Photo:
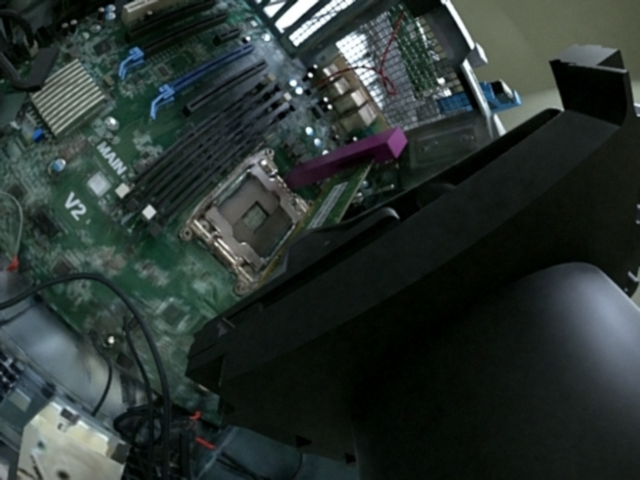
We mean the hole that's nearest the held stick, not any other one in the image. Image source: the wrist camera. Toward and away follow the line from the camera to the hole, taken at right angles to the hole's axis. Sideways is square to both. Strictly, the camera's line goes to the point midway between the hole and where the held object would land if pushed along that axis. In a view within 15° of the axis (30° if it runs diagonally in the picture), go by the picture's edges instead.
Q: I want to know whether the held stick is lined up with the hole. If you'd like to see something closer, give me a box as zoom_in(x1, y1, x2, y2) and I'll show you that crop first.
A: zoom_in(290, 130, 420, 260)
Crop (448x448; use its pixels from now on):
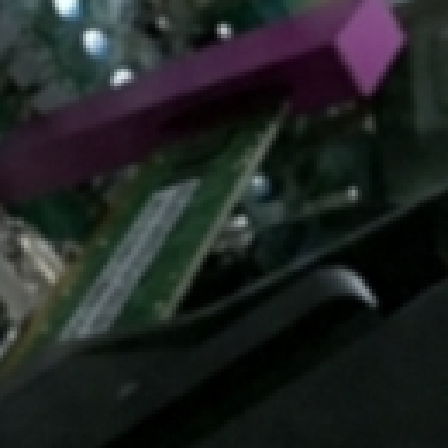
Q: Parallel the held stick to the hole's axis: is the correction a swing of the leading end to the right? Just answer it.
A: yes
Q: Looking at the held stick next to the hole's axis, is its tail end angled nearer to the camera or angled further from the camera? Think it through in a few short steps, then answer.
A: Leading end at (217, 129)
50 mm back along its center line: (96, 318)
If it were straight, that would be at (67, 321)
The difference has a component of 18.2 px nearer to the camera
At about 3.46 px/mm, that's 18.2 / 3.46 = 5.3 mm
Its tail end leans asin(5.3 / 50) = 6° that way, so its leading end points further from the camera
So: nearer
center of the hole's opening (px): (222, 109)
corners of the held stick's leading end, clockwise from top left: (151, 151), (286, 100), (290, 106), (155, 157)
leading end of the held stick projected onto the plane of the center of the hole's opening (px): (229, 115)
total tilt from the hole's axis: 7°
